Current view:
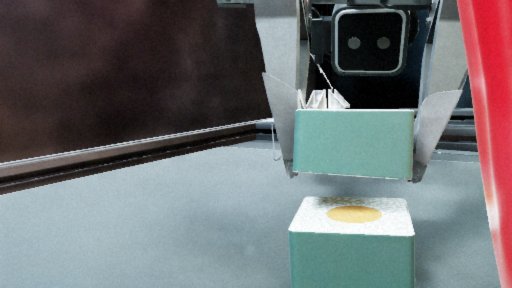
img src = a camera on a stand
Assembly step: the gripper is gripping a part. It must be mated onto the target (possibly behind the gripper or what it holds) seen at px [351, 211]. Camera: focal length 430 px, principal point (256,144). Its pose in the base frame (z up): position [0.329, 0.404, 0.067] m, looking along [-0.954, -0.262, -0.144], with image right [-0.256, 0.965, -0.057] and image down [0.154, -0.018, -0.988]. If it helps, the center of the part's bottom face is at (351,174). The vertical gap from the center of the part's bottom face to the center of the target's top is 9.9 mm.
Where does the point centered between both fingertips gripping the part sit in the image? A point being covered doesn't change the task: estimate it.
(351,178)
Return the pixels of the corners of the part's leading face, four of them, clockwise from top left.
(291,172), (305,169), (401,176), (412,180)
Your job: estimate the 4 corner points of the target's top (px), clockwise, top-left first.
(304,195), (406,197), (416,233), (286,229)
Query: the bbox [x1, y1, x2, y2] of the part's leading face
[291, 169, 412, 180]
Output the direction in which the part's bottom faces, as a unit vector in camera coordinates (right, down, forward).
[-0.06, 1.00, -0.02]
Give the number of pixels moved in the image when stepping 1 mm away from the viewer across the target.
0.9
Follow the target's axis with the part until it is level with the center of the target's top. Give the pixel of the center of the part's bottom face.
(351,201)
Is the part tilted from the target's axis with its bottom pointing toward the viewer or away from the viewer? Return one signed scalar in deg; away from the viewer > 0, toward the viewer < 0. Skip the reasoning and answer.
-11
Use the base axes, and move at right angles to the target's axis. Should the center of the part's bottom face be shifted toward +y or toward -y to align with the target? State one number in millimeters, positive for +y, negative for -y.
0.5
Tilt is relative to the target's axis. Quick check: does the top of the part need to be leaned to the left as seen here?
Yes.
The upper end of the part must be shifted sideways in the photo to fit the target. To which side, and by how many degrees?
Left, 5°
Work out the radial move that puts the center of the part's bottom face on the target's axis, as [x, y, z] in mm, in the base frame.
[12.5, 0.5, 0.0]
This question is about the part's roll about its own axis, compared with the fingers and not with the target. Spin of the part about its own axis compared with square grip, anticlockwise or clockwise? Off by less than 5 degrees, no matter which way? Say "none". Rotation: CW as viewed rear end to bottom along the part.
none
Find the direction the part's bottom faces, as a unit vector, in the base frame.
[0.19, -0.07, -0.98]
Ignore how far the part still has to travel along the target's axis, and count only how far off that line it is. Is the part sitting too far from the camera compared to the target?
Yes
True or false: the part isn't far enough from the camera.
False
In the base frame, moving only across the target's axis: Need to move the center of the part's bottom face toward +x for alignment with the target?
Yes
